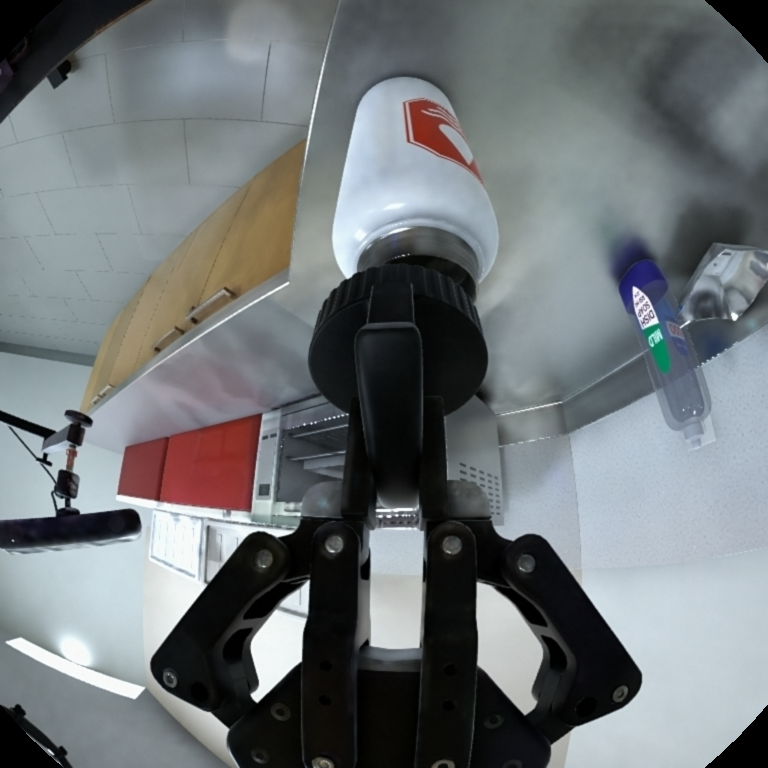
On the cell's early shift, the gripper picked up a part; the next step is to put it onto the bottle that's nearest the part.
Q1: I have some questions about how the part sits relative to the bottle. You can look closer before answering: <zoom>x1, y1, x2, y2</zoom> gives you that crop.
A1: <zoom>180, 170, 590, 580</zoom>
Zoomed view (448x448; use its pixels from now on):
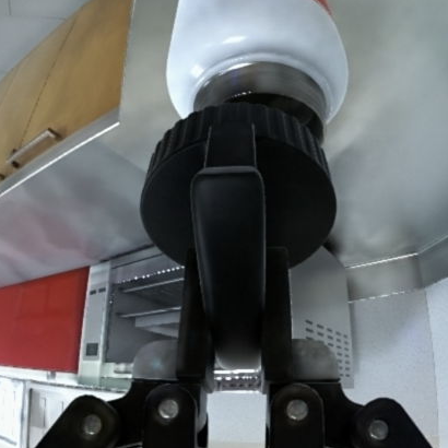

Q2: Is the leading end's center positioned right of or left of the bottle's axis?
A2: Left

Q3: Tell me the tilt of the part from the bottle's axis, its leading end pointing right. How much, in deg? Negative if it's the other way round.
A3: 0

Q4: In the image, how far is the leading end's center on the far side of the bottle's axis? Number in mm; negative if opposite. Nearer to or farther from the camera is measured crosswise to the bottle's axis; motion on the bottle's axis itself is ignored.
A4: -6.2

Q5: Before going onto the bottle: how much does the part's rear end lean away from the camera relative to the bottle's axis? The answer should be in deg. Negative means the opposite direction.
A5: -18

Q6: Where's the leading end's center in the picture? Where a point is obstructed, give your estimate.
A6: [238, 182]

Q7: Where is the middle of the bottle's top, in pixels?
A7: [261, 138]

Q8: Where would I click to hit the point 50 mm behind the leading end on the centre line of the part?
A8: [238, 290]

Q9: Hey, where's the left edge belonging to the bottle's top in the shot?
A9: [195, 141]

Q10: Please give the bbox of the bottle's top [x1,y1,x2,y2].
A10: [196, 91, 327, 174]

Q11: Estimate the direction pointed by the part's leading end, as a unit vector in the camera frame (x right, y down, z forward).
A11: [0.03, -0.72, 0.69]

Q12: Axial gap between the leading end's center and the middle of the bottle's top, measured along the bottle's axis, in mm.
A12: 26.6 mm

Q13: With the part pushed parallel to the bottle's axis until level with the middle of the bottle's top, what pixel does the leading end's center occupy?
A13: [237, 130]

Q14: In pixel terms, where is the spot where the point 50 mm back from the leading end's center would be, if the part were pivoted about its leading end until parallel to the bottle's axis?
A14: [239, 311]

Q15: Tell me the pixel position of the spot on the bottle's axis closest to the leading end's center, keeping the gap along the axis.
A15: [264, 190]
